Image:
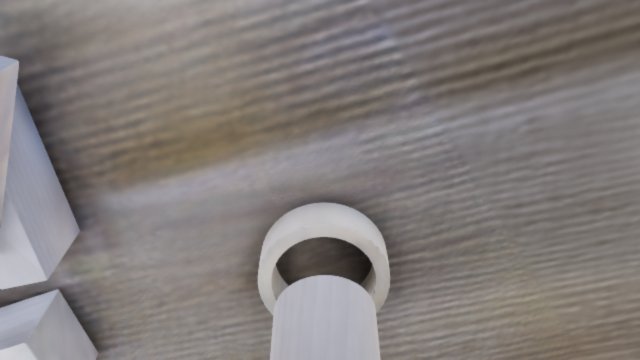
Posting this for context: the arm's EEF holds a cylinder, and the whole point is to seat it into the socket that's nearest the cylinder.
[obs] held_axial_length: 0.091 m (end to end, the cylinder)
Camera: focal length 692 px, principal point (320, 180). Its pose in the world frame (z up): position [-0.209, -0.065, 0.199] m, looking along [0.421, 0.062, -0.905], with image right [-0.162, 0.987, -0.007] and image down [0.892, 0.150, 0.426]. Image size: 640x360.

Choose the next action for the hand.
Swing the cylinder's rear end 7° towards the camera, pivoting on its leading end. Move the cylinder 2.2 mm towards the camera. Then push it straight in.
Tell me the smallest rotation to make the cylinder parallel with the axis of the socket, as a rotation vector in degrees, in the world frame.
[1, -7, 0]
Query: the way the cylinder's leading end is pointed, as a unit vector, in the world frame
[-0.13, -0.03, -0.99]
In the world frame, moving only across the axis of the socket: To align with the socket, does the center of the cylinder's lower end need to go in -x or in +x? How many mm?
-x, 2.1 mm
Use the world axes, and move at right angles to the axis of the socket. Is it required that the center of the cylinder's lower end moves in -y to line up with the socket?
yes
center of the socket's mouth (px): (323, 282)
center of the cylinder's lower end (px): (324, 314)
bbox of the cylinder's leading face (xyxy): [273, 275, 375, 350]
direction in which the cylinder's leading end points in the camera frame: [0.00, -0.54, 0.84]
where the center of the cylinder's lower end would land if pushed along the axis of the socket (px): (324, 288)
